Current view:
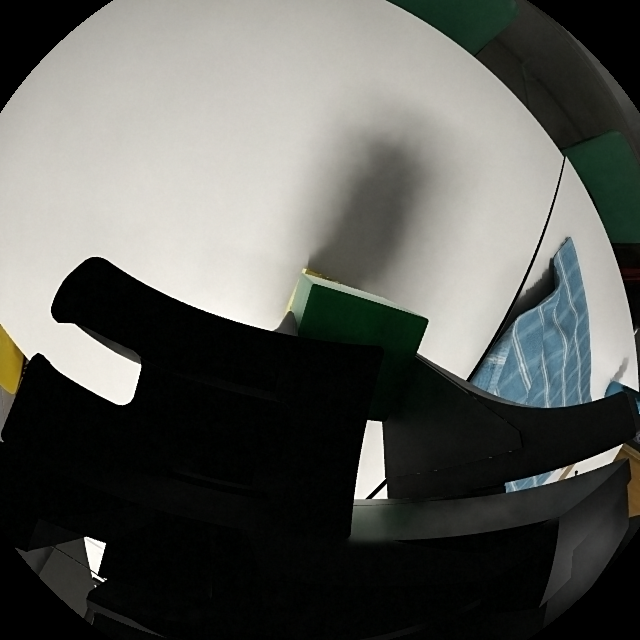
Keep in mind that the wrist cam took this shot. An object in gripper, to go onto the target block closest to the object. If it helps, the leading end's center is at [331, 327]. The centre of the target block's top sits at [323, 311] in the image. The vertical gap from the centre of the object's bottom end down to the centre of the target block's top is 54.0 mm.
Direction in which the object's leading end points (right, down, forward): [-0.15, -0.25, 0.96]
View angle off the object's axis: 19.9°
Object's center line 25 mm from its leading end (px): [341, 342]
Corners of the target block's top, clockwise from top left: [306, 268], [366, 294], [339, 352], [280, 329]
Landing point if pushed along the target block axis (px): [320, 311]
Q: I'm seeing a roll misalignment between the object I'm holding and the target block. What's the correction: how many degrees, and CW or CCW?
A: 6.9° CW
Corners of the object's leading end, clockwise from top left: [301, 272], [384, 298], [356, 375], [276, 357]
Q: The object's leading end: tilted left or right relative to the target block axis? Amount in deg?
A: Left, 2.1°
